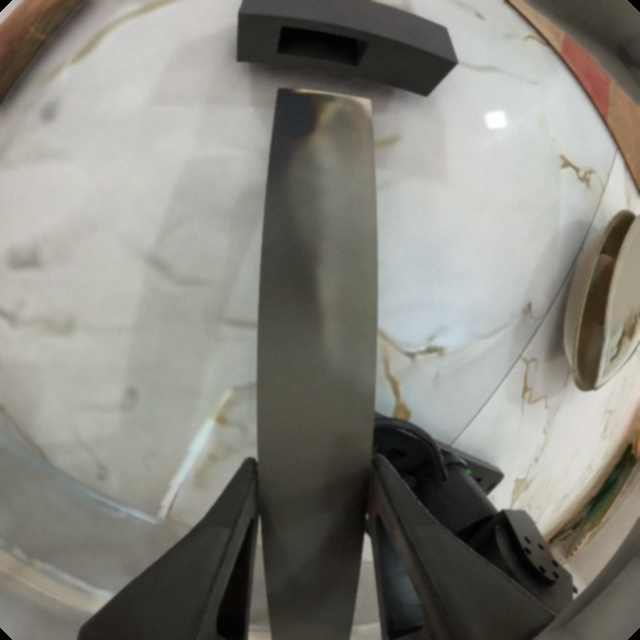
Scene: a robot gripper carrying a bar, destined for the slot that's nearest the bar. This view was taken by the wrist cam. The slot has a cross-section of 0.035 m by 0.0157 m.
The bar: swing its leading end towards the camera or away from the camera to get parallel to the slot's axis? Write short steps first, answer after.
If it were straight, the bar would be seen about 50° from end-on
It's seen about 47° from end-on
Its tail end leans 50 - 47 = 3° towards the camera, so its leading end points away from the camera
Final answer: Towards
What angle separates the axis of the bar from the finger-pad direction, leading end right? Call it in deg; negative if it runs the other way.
0
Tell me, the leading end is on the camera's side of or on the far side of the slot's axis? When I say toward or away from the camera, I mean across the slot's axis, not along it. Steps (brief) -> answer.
Leading end at (322, 103), slot at (322, 46)
Gap along the axis ≈ 27.9 mm
Pushed straight in, it lands at (323, 58)
Its miss has a component of 12.8 px away from the camera
Scale that way ≈ 1.65 px/mm
Offset = 12.8 / 1.65 = 7.8 mm
Final answer: Far side
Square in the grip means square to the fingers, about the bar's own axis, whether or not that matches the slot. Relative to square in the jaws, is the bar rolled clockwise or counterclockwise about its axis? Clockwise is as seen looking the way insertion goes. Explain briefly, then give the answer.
Across its leading end, its midline runs from (276, 100) to (365, 110)
Square in the fingers, that would run from (277, 103) to (366, 107)
So it's rolled about 7° clockwise
Final answer: Clockwise
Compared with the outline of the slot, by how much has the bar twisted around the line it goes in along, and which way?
Anticlockwise, 4°.
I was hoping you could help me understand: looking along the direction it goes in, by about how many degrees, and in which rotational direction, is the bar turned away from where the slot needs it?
4° counterclockwise
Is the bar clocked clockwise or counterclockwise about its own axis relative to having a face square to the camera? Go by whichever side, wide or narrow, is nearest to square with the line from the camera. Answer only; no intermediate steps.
Clockwise
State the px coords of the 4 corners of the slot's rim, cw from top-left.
(281, 26), (370, 42), (357, 66), (276, 53)
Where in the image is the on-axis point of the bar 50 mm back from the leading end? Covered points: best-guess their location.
(318, 220)
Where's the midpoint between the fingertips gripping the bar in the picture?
(313, 468)
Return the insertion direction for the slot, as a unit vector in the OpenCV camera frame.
[0.03, -1.00, 0.00]
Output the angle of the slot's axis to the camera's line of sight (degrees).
39°
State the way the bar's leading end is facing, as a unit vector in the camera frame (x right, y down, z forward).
[0.02, -1.00, 0.04]
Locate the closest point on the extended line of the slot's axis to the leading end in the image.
(320, 90)
